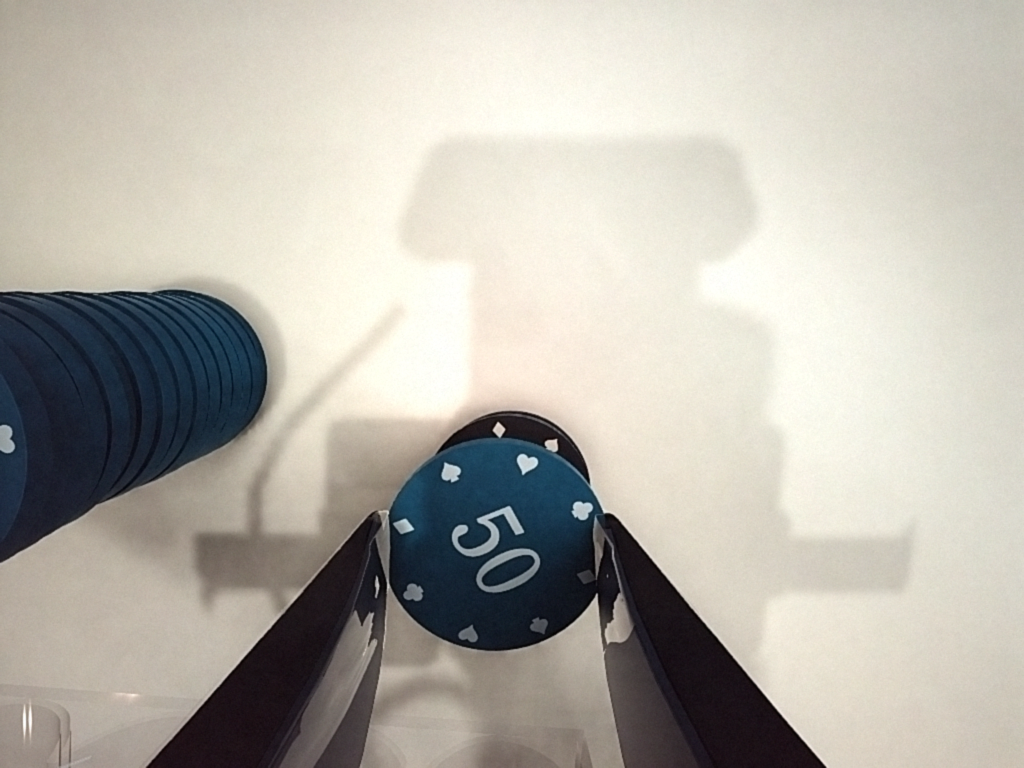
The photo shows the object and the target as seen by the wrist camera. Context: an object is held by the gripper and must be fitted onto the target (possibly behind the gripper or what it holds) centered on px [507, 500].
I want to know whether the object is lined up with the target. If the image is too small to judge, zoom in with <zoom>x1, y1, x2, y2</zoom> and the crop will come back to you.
<zoom>270, 320, 650, 700</zoom>
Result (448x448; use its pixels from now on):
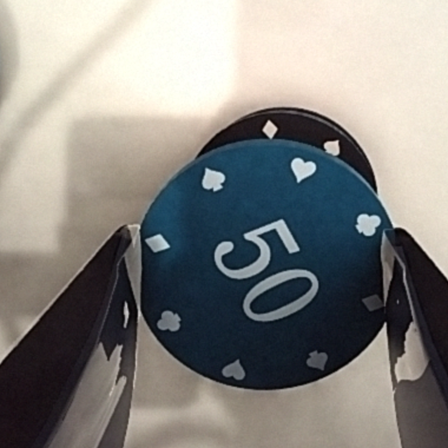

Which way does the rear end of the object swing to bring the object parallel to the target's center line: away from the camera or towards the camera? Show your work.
If it were straight, the object would be seen about 25° from end-on
It's seen about 31° from end-on
Its rear end leans 31 - 25 = 6° away from the camera, so its leading end points towards the camera
Answer: Towards

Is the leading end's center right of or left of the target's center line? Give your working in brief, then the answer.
Leading end at [267, 262], target at [279, 212]
Gap along the axis ≈ 20.5 mm
Pushed straight on, it lands at [270, 213]
Its miss has a component of 8.5 px left
Scale that way ≈ 5.21 px/mm
Offset = 8.5 / 5.21 = 1.6 mm
Answer: Left

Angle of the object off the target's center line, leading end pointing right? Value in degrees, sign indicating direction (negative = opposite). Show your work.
Leading end at [267, 262]
10 mm back along its center line: [266, 304]
If it were straight, that would be at [264, 297]
The difference has a component of 1.9 px right
At about 7.76 px/mm, that's 1.9 / 7.76 = 0.2 mm
Its rear end leans asin(0.2 / 10) = 1° that way, so its leading end points left
Answer: -1
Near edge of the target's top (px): [284, 112]
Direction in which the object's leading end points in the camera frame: [-0.02, -0.17, 0.98]
